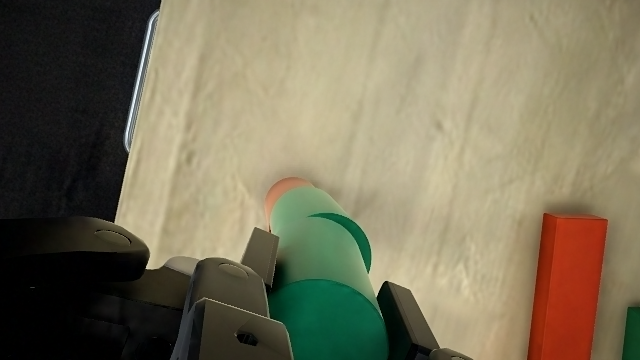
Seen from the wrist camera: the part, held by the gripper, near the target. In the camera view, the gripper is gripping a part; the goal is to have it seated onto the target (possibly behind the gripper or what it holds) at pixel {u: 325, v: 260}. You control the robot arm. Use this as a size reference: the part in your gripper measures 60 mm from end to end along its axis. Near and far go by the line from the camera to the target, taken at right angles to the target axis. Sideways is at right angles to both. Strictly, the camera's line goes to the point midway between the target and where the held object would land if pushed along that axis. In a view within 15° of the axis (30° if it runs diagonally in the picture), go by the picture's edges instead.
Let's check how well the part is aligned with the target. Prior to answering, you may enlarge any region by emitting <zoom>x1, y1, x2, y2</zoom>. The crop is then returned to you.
<zoom>170, 120, 410, 360</zoom>
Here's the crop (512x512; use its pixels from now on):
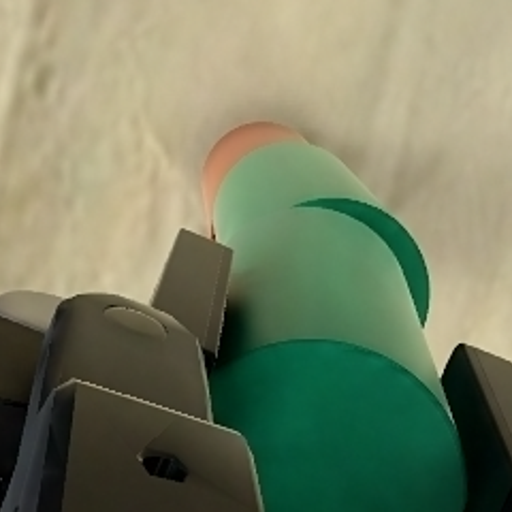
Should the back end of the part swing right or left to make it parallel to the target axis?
Right
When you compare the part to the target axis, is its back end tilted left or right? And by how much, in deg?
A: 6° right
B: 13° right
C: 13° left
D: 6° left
D
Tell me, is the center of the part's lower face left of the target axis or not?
Yes
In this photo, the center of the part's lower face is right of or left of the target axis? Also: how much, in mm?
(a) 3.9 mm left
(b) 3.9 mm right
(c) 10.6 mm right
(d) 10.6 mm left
a
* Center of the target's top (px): (331, 298)
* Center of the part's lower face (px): (305, 306)
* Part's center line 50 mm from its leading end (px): (309, 450)
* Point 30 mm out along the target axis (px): (367, 367)
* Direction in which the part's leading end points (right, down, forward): [-0.02, -0.14, 0.99]
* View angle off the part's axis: 17°
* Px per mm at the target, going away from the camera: 6.7
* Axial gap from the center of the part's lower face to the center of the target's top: 1.8 mm
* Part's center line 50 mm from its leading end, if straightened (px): (364, 446)
